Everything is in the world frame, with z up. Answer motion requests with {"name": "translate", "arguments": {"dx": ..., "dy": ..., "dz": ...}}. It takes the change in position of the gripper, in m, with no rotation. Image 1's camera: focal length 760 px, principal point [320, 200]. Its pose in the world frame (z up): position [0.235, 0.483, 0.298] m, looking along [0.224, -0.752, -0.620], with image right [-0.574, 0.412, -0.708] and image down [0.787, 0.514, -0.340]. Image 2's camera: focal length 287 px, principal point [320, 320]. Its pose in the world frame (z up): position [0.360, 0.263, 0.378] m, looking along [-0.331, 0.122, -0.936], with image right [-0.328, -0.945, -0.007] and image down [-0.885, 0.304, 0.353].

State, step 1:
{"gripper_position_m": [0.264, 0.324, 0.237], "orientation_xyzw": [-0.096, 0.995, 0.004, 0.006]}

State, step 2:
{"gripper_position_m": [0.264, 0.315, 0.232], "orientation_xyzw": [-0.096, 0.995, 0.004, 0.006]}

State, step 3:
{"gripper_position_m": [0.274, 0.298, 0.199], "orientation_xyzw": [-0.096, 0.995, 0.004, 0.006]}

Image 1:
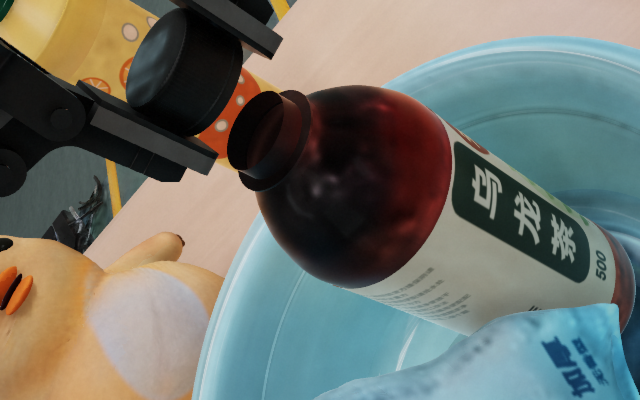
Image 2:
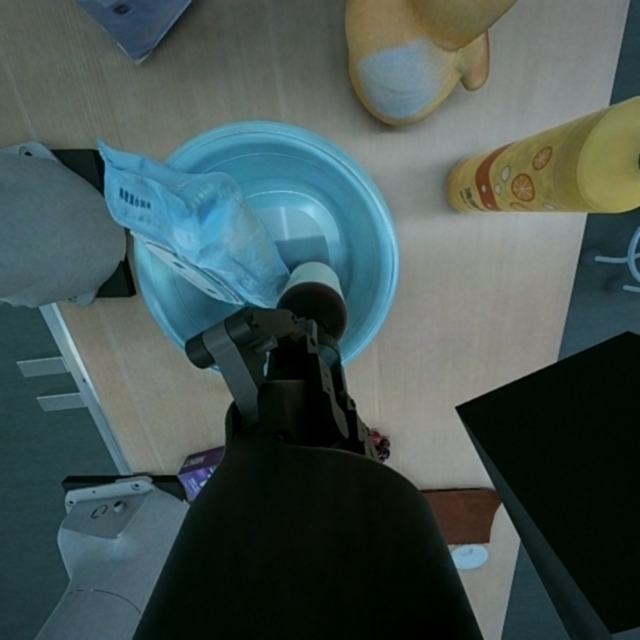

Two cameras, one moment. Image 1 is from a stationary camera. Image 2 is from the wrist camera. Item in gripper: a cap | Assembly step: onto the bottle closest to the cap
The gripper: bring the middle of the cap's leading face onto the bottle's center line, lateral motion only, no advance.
{"name": "translate", "arguments": {"dx": 0.004, "dy": 0.006, "dz": 0.000}}
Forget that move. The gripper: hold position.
{"name": "translate", "arguments": {"dx": 0.000, "dy": 0.000, "dz": 0.000}}
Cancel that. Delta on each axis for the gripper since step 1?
[0.010, -0.026, -0.038]
